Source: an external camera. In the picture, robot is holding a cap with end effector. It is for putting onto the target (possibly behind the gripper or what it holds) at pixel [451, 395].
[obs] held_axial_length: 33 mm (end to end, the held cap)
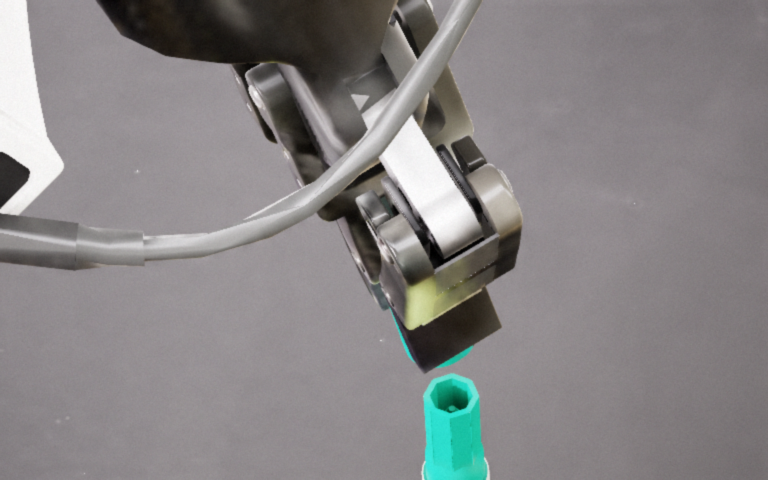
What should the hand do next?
Tilt the cap's tail end 12 degrees right, pivoting on its bottom. Shift the cap 1.6 mm right and 3.6 mm toward the camera. Then push it straight on.

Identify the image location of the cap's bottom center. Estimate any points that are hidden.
[441, 338]

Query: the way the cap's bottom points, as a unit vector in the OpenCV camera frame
[0.26, 0.61, 0.75]

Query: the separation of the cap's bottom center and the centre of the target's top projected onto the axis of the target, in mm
17.6 mm

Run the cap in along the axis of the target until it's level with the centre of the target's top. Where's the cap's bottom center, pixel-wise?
[443, 383]
